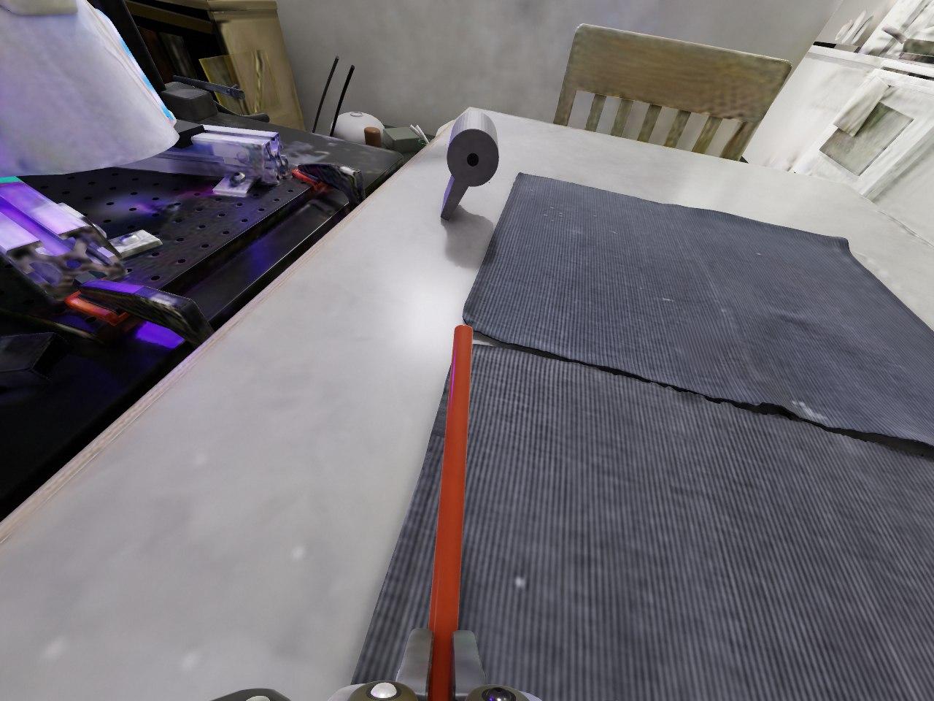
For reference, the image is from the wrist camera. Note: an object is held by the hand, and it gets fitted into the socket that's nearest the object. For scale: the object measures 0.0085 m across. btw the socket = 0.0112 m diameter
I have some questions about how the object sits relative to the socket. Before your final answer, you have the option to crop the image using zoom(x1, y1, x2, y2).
zoom(250, 40, 630, 420)
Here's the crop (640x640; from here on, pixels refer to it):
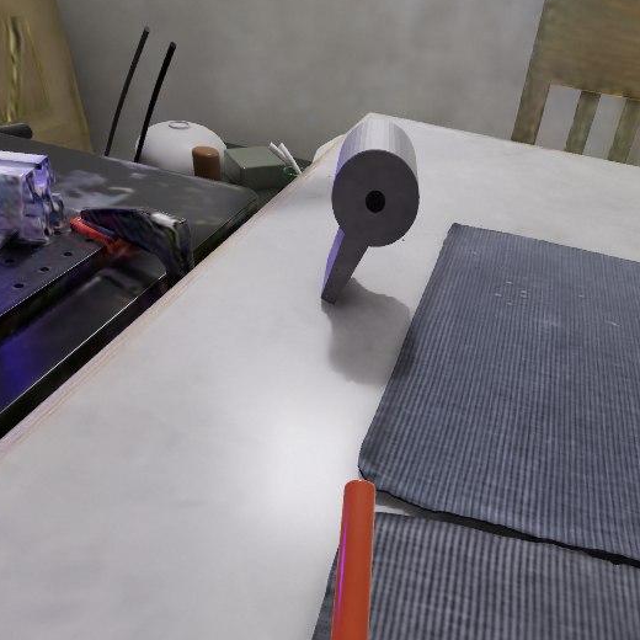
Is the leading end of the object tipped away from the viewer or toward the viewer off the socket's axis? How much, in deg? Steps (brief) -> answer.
Leading end at (360,488)
30 mm back along its center line: (352,592)
If it were straight, that would be at (354,581)
The difference has a component of 12.7 px away from the viewer
At about 2.37 px/mm, that's 12.7 / 2.37 = 5.4 mm
Its tail end leans asin(5.4 / 30) = 10° that way, so its leading end points toward the viewer
=> 10° toward
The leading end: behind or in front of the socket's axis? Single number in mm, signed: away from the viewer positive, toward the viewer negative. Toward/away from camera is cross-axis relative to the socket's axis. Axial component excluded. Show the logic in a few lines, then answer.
Leading end at (360,488), socket at (375,201)
Gap along the axis ≈ 228.5 mm
Pushed straight in, it lands at (376,188)
Its miss has a component of 12.9 px toward the viewer
Scale that way ≈ 2.03 px/mm
Offset = 12.9 / 2.03 = 6.4 mm
=> -6.4
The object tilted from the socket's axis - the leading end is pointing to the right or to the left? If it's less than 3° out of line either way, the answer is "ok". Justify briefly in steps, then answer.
Leading end at (360,488)
30 mm back along its center line: (352,592)
If it were straight, that would be at (354,581)
The difference has a component of 1.7 px to the left
At about 4.26 px/mm, that's 1.7 / 4.26 = 0.4 mm
Its tail end leans asin(0.4 / 30) = 1° that way, so its leading end points to the right
=> ok
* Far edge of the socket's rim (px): (374,212)
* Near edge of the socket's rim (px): (375,190)
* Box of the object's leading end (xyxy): [344, 479, 375, 496]
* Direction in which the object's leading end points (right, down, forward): [0.05, -0.86, 0.50]
